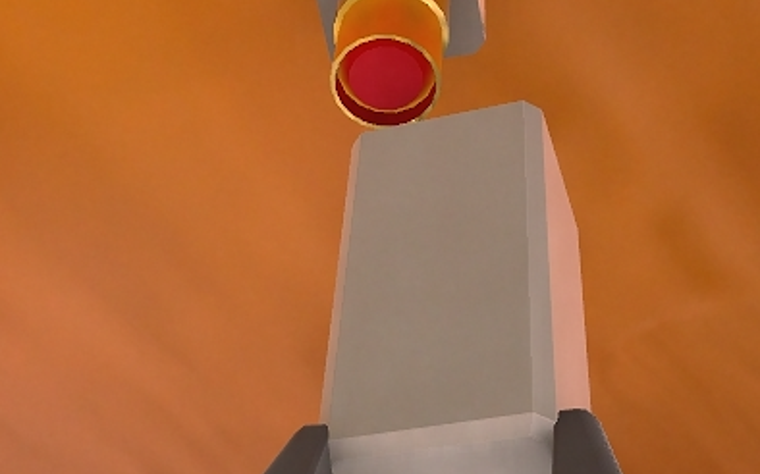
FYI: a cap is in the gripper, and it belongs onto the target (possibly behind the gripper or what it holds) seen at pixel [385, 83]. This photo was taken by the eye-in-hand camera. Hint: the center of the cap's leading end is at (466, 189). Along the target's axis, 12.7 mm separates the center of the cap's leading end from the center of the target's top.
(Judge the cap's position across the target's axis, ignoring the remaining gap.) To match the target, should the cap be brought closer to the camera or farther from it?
Closer
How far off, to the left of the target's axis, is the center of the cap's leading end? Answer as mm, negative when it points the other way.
-10.1
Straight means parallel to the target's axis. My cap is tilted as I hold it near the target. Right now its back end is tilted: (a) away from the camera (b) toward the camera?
a
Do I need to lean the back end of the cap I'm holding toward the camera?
Yes.
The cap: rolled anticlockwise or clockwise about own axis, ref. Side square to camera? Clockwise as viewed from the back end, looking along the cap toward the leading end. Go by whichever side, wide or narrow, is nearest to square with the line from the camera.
Anticlockwise
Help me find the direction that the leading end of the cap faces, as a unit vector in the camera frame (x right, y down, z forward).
[0.10, -0.61, 0.79]
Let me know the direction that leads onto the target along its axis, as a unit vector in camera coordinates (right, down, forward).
[0.10, -0.52, 0.85]
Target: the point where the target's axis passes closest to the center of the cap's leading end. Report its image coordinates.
(378, 140)
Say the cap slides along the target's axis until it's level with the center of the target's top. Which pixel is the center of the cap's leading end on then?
(467, 129)
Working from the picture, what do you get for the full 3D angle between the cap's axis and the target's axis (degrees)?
6
